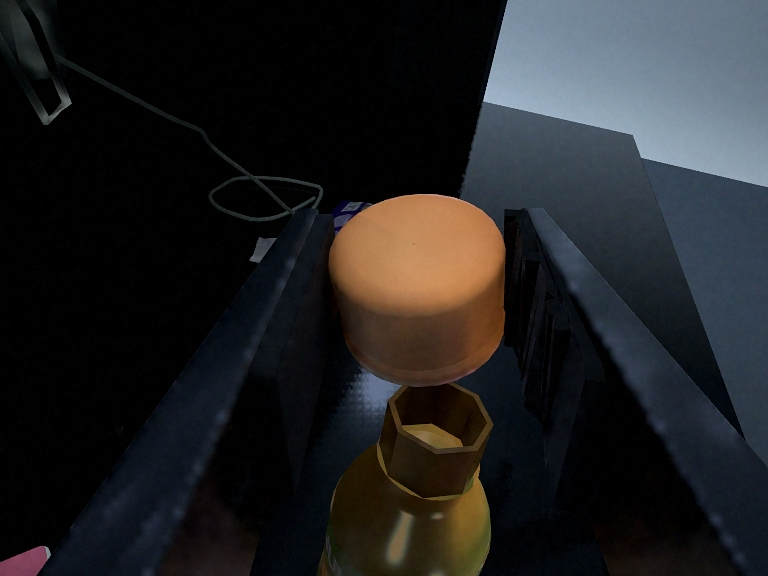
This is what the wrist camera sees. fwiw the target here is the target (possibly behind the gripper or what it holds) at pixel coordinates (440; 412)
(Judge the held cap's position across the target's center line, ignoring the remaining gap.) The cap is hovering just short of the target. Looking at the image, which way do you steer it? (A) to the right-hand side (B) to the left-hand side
A
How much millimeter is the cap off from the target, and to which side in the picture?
8.8 mm to the left
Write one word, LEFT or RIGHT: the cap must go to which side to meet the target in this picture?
RIGHT
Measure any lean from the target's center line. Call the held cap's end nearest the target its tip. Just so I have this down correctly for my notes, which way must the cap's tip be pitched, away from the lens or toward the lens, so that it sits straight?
Toward
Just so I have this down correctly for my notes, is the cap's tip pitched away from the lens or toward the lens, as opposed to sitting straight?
Away
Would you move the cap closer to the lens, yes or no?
No
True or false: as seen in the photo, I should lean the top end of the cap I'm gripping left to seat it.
False
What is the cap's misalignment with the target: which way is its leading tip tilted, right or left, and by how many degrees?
Right, 12 degrees
